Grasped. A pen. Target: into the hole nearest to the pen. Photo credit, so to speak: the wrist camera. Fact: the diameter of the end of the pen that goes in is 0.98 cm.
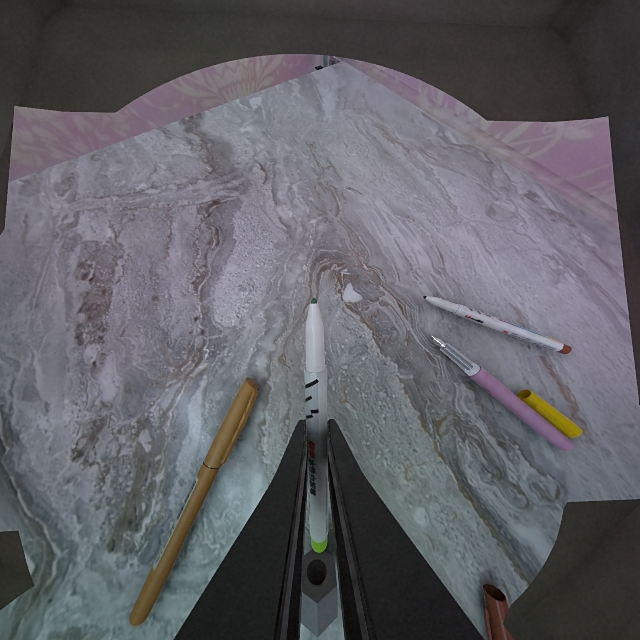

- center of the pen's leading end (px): (319, 542)
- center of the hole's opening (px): (316, 571)
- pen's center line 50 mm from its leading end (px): (317, 462)
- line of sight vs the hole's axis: 39°
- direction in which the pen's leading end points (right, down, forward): [0.02, 0.99, 0.17]
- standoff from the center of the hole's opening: 18 mm
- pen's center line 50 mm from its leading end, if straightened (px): (318, 446)
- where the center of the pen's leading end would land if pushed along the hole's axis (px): (319, 577)
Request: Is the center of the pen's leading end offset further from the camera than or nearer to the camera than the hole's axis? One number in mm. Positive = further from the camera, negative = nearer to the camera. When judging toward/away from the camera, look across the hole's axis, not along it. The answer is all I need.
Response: -3
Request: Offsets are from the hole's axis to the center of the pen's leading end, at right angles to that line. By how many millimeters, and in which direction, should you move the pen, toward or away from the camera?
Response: 3 mm away from the camera
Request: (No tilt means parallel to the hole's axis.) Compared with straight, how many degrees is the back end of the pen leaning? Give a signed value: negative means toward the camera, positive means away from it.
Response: -12°
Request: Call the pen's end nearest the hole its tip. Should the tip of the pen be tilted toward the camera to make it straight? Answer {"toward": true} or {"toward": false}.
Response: {"toward": true}
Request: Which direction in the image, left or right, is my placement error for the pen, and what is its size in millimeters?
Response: Right, 2 mm
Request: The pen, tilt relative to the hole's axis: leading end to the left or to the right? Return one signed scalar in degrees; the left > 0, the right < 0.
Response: -1
